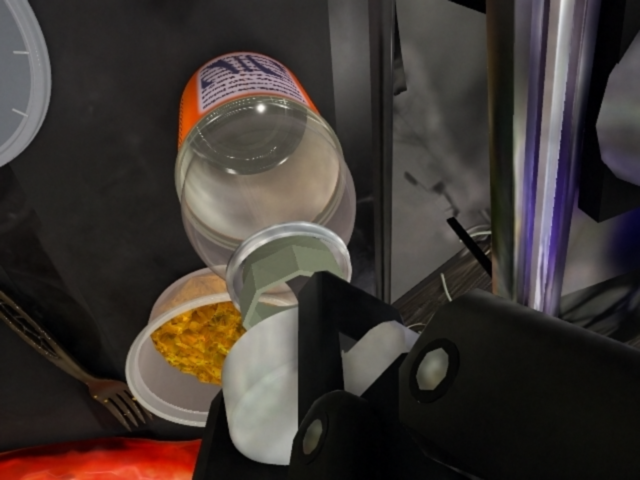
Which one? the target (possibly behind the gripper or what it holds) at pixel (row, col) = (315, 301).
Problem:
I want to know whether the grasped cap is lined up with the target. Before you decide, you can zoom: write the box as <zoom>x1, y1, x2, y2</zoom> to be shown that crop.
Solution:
<zoom>140, 190, 430, 480</zoom>
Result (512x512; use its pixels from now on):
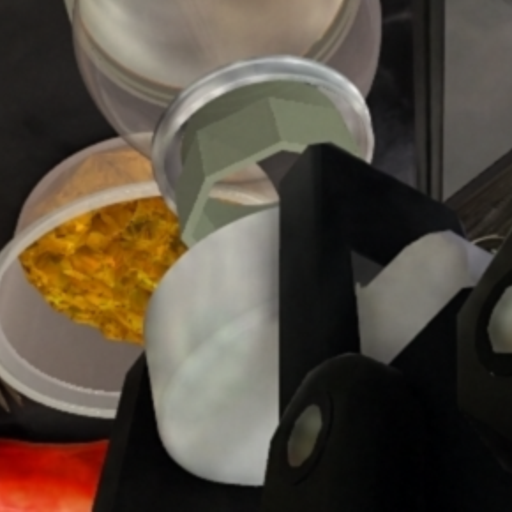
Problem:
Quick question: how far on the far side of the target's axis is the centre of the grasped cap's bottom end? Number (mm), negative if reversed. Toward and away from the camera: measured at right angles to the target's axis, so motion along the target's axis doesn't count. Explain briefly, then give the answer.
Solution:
Leading end at (283, 304), target at (284, 221)
Gap along the axis ≈ 15.5 mm
Pushed straight on, it lands at (262, 217)
Its miss has a component of 9.3 px towards the camera
Scale that way ≈ 4.99 px/mm
Offset = 9.3 / 4.99 = 1.9 mm
Answer: -1.9
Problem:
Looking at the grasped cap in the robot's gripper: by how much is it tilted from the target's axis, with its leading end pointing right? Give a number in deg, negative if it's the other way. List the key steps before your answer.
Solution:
Leading end at (283, 304)
10 mm back along its center line: (307, 371)
If it were straight, that would be at (300, 373)
The difference has a component of 6.6 px right
At about 8.77 px/mm, that's 6.6 / 8.77 = 0.8 mm
Its tail end leans asin(0.8 / 10) = 5° that way, so its leading end points left
Answer: -5
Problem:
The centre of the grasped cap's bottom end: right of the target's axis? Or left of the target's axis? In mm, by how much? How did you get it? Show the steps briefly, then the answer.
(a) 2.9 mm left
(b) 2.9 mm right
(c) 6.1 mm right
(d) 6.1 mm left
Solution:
Leading end at (283, 304), target at (284, 221)
Gap along the axis ≈ 15.5 mm
Pushed straight on, it lands at (262, 217)
Its miss has a component of 20.5 px left
Scale that way ≈ 7.15 px/mm
Offset = 20.5 / 7.15 = 2.9 mm
Answer: a
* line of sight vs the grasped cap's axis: 52 degrees
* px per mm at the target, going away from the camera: 4.9
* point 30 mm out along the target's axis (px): (336, 410)
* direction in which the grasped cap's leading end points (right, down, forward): [-0.30, -0.56, 0.77]
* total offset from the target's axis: 3.4 mm
